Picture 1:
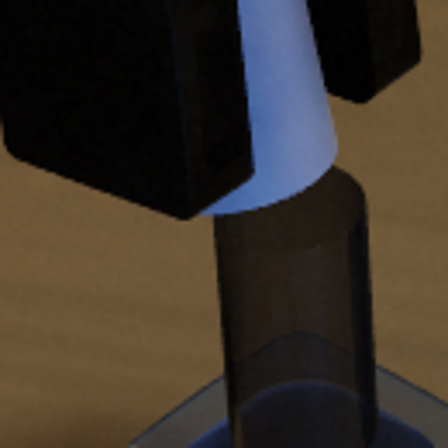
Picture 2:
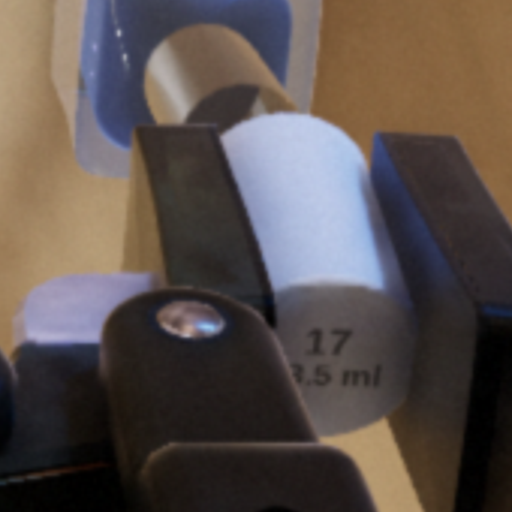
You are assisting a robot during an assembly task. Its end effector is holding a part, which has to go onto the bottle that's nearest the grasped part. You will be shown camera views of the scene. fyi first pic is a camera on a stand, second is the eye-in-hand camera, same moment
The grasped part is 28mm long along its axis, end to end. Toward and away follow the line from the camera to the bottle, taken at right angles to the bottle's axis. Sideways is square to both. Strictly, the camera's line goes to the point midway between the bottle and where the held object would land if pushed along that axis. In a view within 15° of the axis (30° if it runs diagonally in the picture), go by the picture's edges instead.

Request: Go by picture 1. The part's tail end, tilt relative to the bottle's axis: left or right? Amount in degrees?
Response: Left, 8°

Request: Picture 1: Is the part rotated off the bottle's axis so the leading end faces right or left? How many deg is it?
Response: Right, 8°

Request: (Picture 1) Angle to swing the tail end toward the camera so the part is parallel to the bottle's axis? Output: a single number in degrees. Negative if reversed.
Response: 10

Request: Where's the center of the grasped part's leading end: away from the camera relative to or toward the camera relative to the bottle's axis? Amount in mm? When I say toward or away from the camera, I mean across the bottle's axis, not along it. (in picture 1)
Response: 0 mm

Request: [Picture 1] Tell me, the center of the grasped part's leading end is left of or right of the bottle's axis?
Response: Left

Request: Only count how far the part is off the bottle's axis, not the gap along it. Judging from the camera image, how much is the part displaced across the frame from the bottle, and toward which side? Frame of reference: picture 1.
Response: 4 mm toward the left
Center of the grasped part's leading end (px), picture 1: (238, 166)
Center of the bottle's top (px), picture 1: (289, 204)
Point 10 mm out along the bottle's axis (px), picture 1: (282, 110)
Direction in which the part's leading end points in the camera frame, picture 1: [0.21, 0.86, 0.46]
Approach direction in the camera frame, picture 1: [0.08, 0.78, 0.62]
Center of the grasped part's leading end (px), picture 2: (279, 190)
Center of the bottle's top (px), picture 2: (242, 147)
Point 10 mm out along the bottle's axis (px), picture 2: (262, 179)
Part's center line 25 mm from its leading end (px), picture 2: (321, 344)
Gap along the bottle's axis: 5 mm
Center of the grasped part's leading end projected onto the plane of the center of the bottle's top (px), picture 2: (270, 175)
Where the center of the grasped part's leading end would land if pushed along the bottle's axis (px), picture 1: (241, 208)
